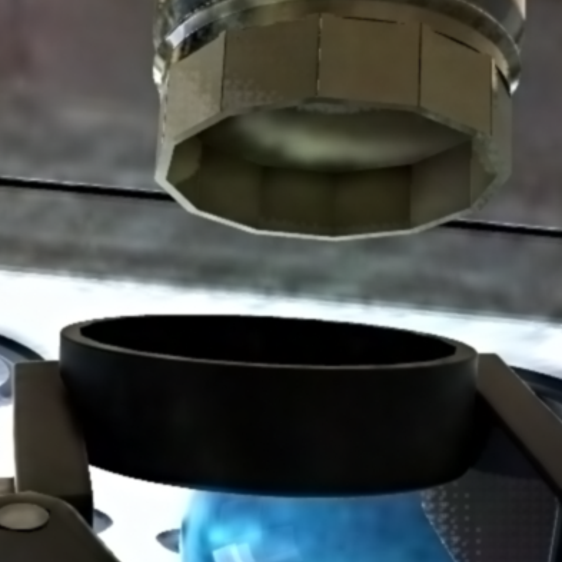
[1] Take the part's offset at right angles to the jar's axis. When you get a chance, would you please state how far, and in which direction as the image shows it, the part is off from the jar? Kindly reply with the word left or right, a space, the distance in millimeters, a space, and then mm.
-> left 6.3 mm

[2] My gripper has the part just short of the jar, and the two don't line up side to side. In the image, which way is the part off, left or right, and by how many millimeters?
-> Left, 6.3 mm

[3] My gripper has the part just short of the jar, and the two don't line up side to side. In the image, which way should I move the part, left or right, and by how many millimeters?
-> Right, 6.3 mm

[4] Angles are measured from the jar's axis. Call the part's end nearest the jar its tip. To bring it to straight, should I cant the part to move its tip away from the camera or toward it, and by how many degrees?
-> Tip away from the camera, 24°

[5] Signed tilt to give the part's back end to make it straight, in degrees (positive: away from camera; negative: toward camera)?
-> -24°

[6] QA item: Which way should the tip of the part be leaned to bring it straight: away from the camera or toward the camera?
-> The tip should be leaned 24° away from the camera.
